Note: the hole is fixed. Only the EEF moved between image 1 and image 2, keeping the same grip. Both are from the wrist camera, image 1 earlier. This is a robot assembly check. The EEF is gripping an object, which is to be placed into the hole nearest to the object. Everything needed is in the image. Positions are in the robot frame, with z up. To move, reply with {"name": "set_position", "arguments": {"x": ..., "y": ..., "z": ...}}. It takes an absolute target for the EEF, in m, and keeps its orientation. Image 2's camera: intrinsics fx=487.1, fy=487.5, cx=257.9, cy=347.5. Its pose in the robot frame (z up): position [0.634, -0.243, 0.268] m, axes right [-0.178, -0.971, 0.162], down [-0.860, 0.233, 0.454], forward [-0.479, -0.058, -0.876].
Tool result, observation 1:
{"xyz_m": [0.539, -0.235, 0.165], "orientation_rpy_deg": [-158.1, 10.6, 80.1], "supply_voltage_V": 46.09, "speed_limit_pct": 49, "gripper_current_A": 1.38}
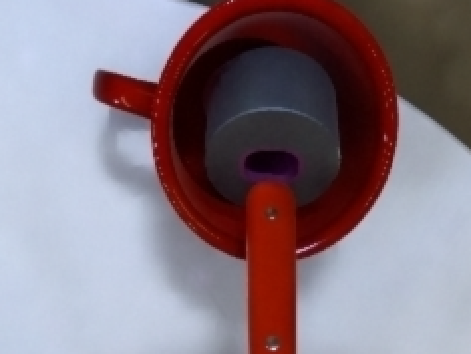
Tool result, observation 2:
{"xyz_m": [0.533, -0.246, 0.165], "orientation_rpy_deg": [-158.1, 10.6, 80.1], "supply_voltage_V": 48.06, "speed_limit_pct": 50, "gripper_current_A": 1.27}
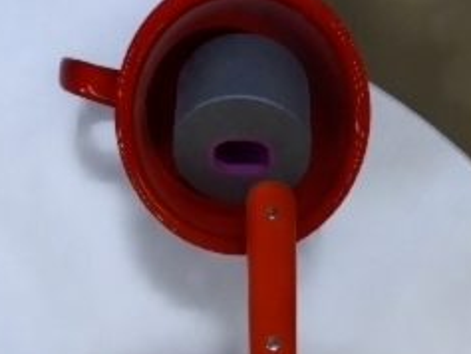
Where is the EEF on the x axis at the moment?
0.533 m
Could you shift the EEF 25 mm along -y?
{"name": "set_position", "arguments": {"x": 0.533, "y": -0.271, "z": 0.165}}
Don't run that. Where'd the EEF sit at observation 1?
[0.539, -0.235, 0.165]
